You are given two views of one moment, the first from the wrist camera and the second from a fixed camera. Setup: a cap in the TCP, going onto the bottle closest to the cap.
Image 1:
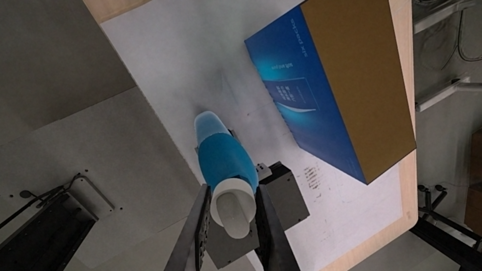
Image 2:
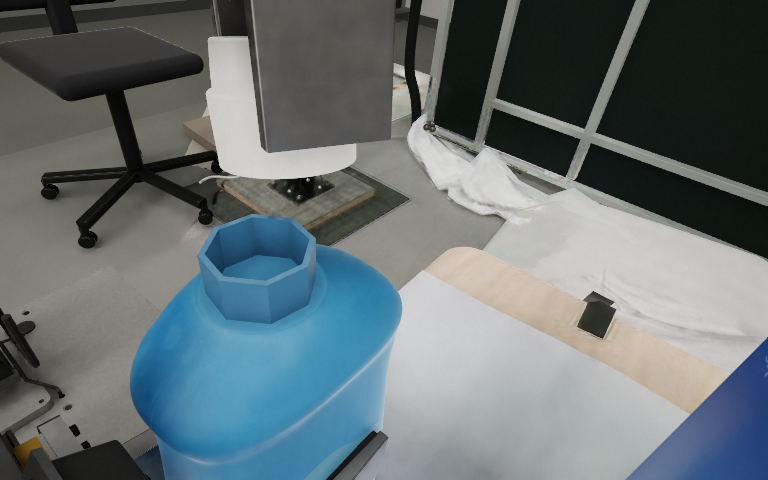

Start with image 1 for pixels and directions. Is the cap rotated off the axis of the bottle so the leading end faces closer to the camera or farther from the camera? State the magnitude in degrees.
5.6° farther
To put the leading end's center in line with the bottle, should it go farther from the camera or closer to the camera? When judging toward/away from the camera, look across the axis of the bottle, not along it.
Farther
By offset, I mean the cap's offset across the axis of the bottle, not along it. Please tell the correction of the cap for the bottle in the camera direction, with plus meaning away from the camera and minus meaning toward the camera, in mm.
+13.9 mm
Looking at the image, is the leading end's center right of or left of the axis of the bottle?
Left
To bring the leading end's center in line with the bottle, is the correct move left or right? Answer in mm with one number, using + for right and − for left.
5.8
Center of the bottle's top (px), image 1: (240, 194)
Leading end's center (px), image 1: (233, 196)
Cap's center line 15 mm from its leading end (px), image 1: (233, 209)
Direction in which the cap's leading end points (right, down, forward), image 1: [-0.04, -0.27, 0.96]
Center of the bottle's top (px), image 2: (259, 246)
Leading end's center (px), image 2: (289, 158)
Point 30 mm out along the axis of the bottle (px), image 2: (246, 124)
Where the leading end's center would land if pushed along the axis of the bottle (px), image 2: (291, 213)
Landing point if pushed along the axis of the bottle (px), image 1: (229, 185)
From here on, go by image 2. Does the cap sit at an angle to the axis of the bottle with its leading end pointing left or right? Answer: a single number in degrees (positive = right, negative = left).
2.2
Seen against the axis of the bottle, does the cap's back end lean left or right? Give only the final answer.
Left
